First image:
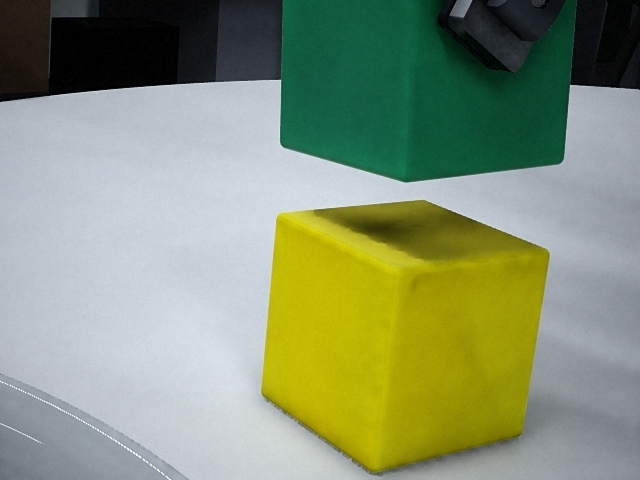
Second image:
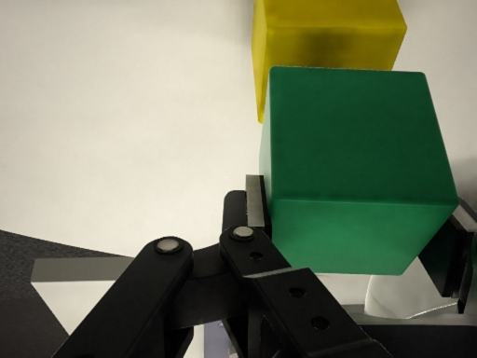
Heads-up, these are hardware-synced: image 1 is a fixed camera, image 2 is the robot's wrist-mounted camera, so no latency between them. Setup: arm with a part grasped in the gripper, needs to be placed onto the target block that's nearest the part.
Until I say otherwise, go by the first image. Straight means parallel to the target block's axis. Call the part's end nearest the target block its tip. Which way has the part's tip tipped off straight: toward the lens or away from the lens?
Toward the lens, by 2°.
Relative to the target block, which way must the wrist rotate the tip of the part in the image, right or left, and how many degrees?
Left, 4 degrees
